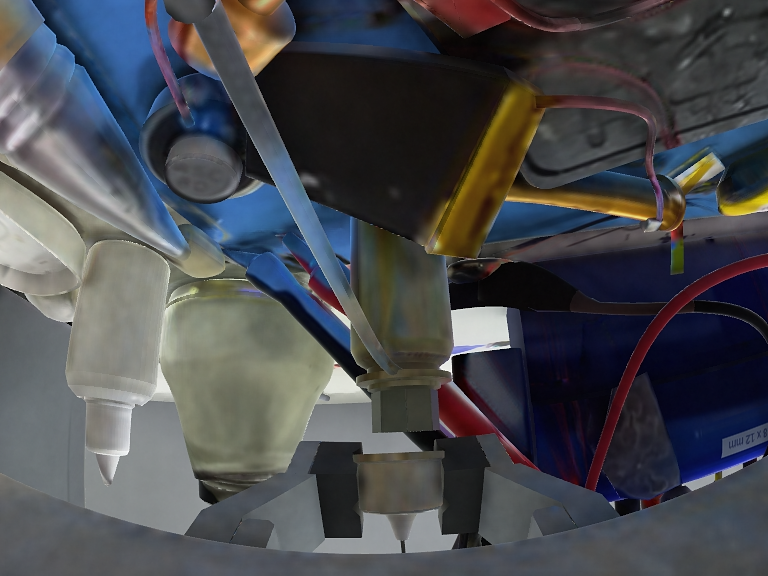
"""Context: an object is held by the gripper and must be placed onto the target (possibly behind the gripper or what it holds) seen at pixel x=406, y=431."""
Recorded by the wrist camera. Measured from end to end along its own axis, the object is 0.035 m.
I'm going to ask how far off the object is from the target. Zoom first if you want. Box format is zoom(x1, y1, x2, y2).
zoom(260, 380, 450, 570)
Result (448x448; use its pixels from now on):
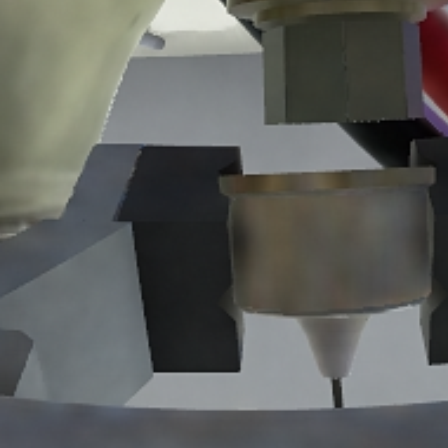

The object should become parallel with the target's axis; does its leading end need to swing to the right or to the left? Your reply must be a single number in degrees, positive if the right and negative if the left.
0.3

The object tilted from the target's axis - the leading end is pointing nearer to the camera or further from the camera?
Further
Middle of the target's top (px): (344, 122)
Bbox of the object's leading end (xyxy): [219, 166, 433, 177]
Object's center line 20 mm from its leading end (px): (335, 383)
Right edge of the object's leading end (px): (434, 167)
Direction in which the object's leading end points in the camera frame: [-0.04, -0.90, 0.44]
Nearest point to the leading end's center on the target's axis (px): (347, 175)
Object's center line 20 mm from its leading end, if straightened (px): (334, 379)
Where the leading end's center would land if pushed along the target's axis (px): (324, 123)
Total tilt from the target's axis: 4.4°
